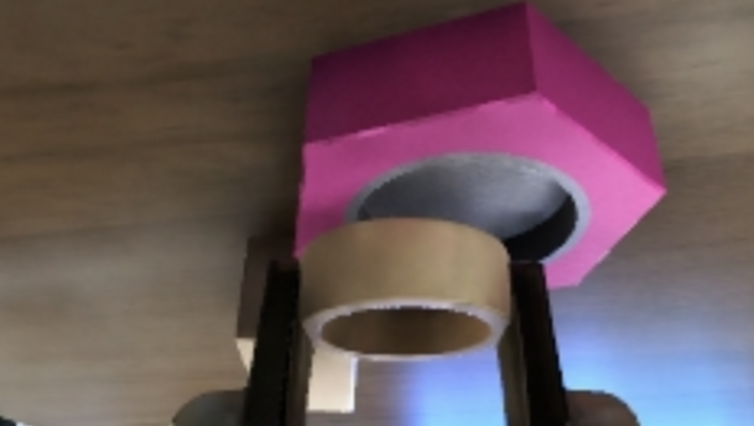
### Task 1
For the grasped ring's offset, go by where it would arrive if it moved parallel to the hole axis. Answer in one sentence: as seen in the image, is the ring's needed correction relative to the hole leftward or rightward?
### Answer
Its needed correction is rightward.

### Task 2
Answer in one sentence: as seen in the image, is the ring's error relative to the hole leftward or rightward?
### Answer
Its error is leftward.

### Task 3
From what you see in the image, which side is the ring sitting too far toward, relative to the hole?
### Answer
The left

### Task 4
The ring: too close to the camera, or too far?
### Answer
Too far

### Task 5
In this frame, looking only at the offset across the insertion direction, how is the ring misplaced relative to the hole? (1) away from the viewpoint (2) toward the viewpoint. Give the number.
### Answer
1

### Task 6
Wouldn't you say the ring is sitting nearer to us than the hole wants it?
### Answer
No

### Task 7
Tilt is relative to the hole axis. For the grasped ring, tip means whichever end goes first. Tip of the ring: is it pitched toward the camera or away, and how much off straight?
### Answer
Toward, 6°
